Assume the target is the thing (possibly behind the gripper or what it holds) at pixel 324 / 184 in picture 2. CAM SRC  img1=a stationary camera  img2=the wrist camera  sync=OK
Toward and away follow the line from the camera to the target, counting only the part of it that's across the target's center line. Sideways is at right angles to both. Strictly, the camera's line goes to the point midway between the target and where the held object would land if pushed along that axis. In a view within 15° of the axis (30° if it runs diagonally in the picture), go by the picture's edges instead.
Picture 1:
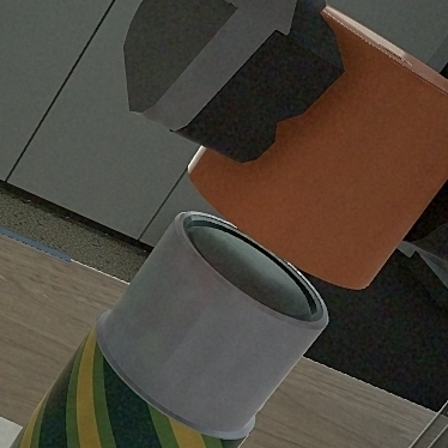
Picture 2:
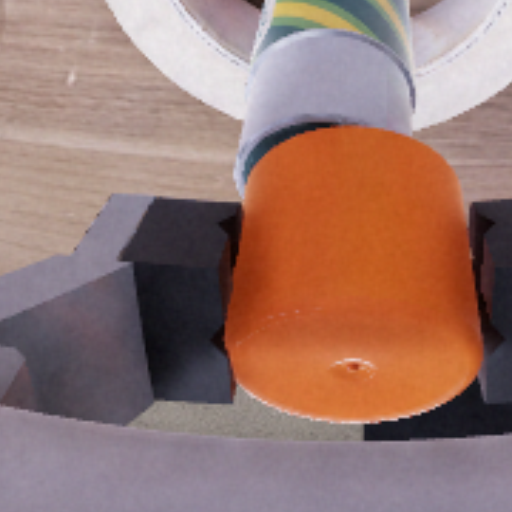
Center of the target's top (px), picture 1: x=253, y=266
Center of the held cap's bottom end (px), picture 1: x=278, y=223
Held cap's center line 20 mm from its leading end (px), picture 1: x=374, y=85
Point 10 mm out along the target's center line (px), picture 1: x=298, y=206
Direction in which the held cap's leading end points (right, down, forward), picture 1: [-0.50, 0.78, 0.38]
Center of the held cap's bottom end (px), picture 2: x=353, y=204
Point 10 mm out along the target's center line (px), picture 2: x=320, y=238
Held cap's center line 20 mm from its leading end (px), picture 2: x=352, y=338
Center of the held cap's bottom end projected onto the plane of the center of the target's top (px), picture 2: x=354, y=160
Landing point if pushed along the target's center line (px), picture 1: x=240, y=274
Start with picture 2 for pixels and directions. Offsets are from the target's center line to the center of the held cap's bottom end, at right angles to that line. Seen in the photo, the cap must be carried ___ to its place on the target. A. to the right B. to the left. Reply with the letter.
B
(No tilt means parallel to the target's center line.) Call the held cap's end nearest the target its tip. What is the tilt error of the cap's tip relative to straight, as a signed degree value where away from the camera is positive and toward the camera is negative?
-1.9°
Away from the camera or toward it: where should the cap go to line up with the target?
Away from it
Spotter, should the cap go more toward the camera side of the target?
No
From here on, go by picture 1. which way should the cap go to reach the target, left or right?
right
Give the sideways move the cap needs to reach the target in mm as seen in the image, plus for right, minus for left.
+0.7 mm
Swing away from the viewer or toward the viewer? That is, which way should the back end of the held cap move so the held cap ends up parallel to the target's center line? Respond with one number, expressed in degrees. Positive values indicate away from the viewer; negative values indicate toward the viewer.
-1.2
